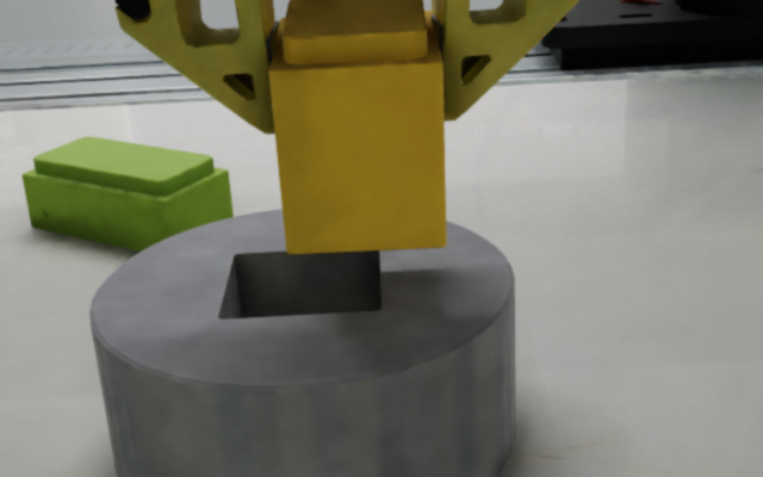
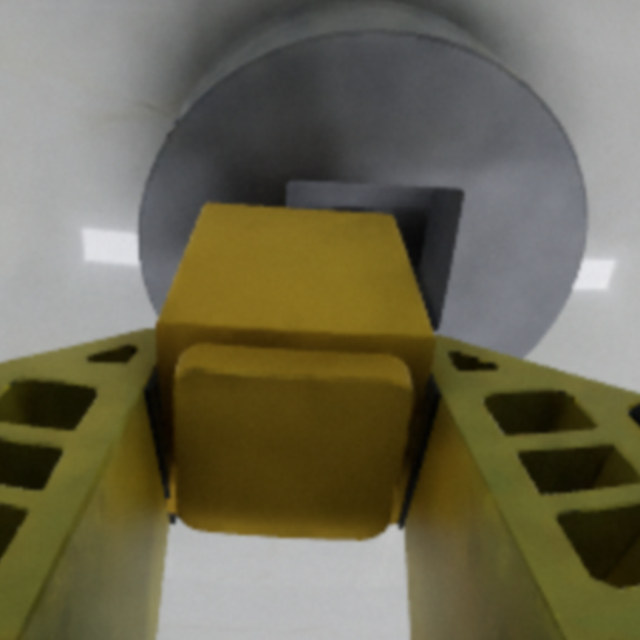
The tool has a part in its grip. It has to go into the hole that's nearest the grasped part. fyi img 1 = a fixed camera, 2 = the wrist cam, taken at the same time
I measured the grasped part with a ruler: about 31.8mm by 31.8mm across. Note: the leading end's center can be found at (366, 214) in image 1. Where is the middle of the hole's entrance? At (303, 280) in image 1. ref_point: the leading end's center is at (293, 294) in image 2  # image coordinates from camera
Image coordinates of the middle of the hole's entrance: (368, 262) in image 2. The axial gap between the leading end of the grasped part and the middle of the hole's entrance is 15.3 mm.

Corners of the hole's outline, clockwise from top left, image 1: (234, 253), (379, 245), (381, 310), (217, 319)
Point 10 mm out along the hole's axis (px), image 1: (299, 237)
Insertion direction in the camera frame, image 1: [0.05, 0.92, 0.39]
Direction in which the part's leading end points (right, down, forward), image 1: [0.05, 0.88, 0.48]
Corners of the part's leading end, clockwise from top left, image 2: (202, 201), (395, 213), (374, 373), (201, 362)
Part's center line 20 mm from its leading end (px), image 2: (291, 357)
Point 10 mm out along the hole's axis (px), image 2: (373, 290)
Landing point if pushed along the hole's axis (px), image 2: (294, 249)
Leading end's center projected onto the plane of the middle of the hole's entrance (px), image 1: (370, 280)
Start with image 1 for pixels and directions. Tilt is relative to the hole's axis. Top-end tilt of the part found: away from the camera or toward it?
The top end is tilted 6° toward the camera.
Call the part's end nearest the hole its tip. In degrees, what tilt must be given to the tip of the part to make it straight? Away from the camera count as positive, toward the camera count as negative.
-6°
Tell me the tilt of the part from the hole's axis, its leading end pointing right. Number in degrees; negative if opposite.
0
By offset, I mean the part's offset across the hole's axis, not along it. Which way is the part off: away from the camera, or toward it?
toward
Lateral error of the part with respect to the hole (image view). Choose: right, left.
Right
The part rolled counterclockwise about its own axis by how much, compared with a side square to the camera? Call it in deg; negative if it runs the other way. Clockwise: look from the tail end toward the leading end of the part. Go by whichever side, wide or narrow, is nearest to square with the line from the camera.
-2
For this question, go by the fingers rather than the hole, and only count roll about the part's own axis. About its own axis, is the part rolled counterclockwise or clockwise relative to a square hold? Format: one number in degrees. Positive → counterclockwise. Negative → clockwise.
-1
